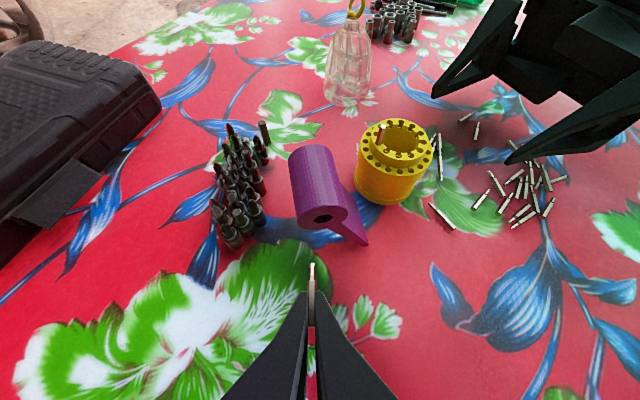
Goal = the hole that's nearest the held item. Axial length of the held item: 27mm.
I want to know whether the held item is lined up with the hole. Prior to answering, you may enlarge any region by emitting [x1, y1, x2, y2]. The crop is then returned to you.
[220, 200, 380, 360]
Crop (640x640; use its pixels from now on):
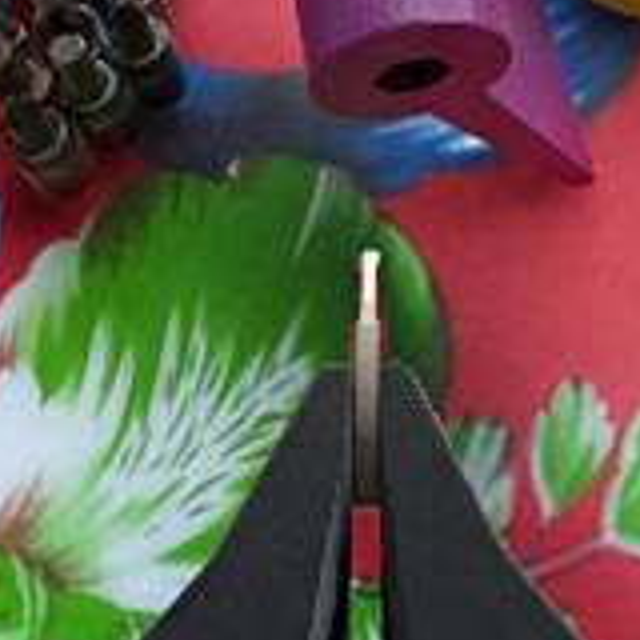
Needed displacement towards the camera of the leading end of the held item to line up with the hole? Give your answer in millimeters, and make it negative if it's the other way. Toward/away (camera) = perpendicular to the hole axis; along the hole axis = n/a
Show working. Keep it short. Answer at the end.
Leading end at (369, 252), hole at (412, 75)
Gap along the axis ≈ 20.6 mm
Pushed straight in, it lands at (341, 95)
Its miss has a component of 5.8 px farther from the camera
Scale that way ≈ 3.31 px/mm
Offset = 5.8 / 3.31 = 1.8 mm
Answer: 1.8
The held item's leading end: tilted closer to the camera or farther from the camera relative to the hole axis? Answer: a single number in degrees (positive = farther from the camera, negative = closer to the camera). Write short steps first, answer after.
If it were straight, the held item would be seen about 74° from end-on
It's seen about 71° from end-on
Its rear end leans 74 - 71 = 3° closer to the camera, so its leading end points farther from the camera
Answer: 3
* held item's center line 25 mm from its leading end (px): (366, 486)
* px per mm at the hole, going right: 7.8
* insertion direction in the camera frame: [-0.19, -0.85, 0.49]
